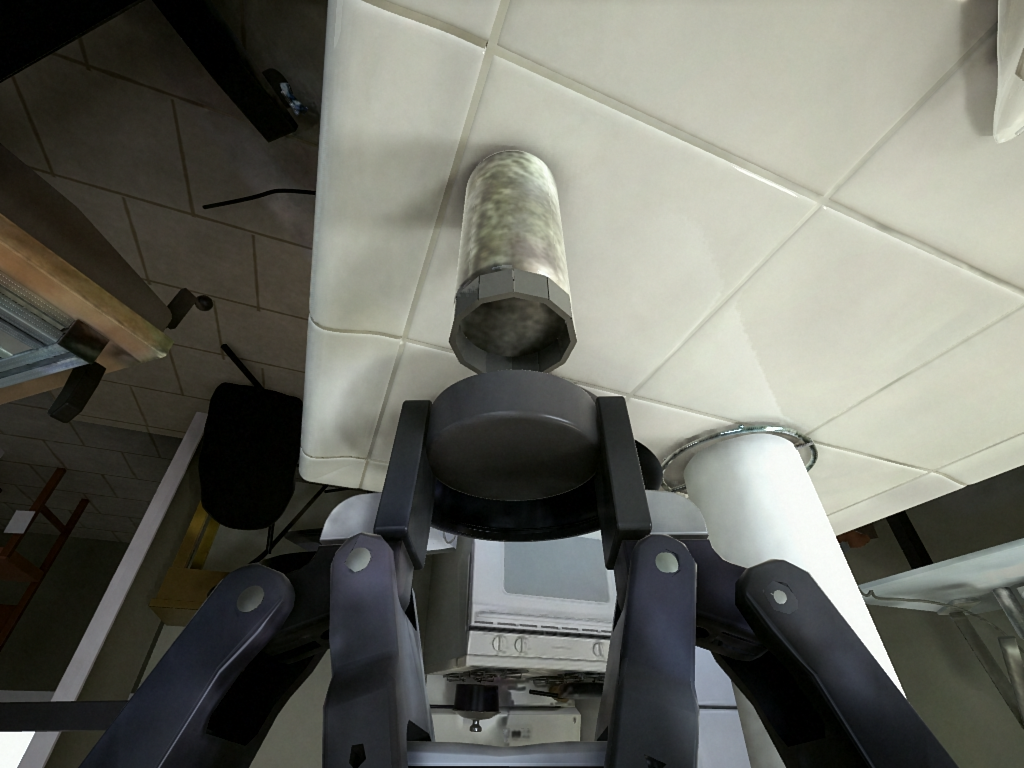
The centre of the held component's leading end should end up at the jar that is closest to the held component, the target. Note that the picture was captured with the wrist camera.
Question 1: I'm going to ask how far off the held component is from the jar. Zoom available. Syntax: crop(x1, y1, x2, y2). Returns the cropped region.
crop(290, 190, 610, 510)
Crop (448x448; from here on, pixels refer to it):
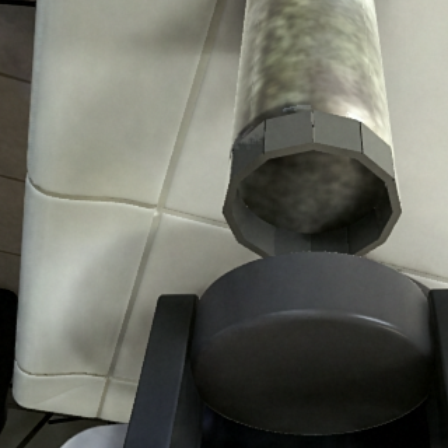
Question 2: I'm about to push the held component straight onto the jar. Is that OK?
Yes. It's lined up and straight, so guide it straight on.
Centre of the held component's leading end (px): (313, 324)
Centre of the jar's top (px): (312, 213)
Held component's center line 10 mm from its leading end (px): (313, 370)
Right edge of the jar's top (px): (402, 212)
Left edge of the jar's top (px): (221, 213)
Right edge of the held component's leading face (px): (431, 324)
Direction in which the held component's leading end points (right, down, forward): [0.00, -0.79, 0.61]
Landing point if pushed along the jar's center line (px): (312, 213)
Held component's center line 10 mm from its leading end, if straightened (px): (313, 370)
